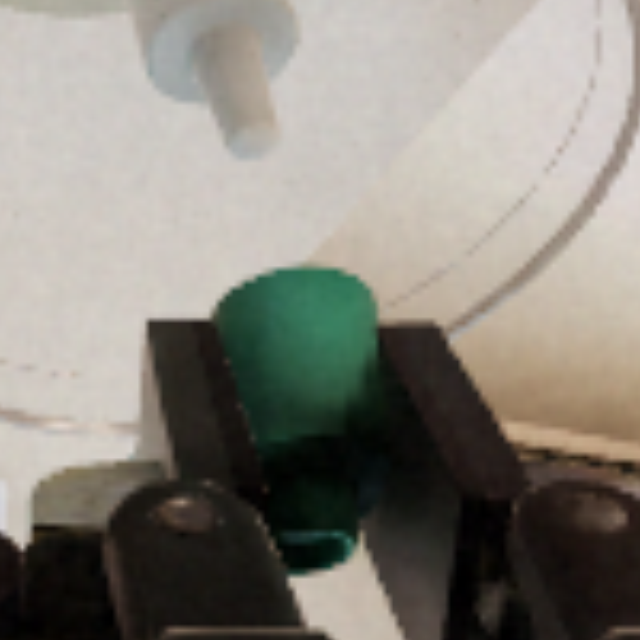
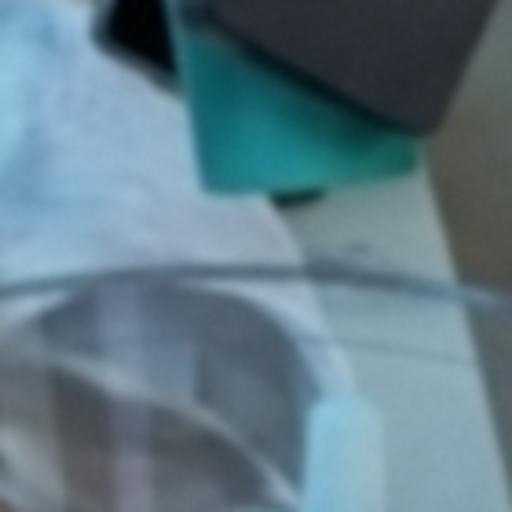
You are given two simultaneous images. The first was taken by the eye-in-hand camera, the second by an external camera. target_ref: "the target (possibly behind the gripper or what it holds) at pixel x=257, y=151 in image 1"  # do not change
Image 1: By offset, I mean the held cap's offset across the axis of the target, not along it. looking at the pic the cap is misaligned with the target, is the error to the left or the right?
to the left
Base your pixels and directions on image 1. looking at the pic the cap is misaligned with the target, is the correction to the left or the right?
to the right
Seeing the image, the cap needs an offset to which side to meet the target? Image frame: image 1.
The right
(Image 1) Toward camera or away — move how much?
3.0 mm toward the camera.
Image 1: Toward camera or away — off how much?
3.0 mm away from the camera.
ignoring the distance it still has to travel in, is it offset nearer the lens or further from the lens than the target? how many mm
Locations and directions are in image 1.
further from the lens, 3.0 mm
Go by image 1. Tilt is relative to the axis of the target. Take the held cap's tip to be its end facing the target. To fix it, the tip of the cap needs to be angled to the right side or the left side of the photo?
It needs to be angled to the left side.
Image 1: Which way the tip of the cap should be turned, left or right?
It should be turned to the left.
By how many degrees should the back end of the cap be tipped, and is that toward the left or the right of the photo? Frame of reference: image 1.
13°, toward the right.
